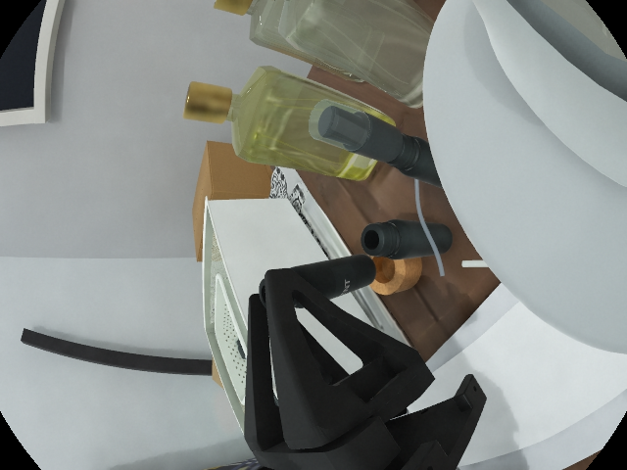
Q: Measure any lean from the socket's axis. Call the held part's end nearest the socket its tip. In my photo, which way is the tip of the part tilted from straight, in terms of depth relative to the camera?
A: Away from the camera

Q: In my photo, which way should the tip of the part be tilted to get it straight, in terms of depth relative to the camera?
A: Toward the camera

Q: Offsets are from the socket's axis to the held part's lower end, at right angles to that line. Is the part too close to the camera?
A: Yes.

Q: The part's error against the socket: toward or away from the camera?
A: Toward

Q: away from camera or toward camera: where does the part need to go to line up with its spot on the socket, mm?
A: away from camera, 2 mm

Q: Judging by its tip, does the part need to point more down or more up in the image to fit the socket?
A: down

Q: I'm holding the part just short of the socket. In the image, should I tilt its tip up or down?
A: Down
